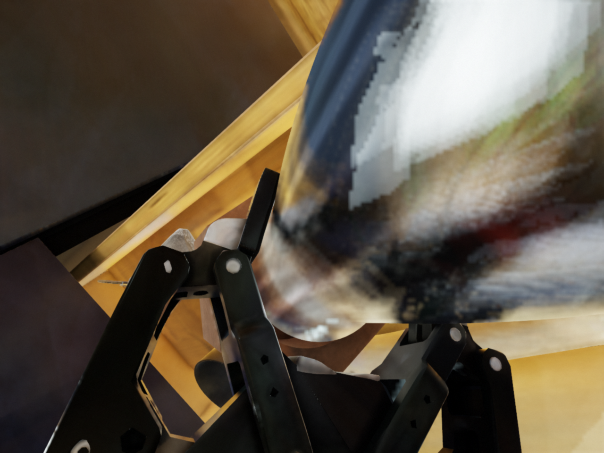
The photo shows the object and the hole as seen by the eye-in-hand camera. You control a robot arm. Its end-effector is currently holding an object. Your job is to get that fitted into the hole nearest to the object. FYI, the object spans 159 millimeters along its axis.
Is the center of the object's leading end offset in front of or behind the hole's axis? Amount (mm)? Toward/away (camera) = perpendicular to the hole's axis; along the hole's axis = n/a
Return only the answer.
In front, 1 mm
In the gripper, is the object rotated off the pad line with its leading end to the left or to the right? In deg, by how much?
Right, 3 degrees
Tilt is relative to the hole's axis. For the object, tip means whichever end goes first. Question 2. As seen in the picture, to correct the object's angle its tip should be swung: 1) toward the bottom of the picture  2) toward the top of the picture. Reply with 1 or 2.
2
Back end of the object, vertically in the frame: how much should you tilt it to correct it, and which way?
12°, down
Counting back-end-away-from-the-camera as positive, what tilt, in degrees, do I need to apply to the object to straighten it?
5 degrees
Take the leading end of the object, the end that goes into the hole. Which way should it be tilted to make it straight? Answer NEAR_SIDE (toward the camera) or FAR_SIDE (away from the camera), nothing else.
NEAR_SIDE
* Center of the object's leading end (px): [318, 263]
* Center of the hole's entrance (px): [311, 273]
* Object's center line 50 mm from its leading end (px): [362, 228]
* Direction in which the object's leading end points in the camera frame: [-0.29, 0.37, 0.88]
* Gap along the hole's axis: 12 mm
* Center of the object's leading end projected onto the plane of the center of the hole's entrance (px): [309, 265]
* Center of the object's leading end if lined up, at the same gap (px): [321, 271]
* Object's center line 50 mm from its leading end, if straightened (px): [378, 252]
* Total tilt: 13 degrees
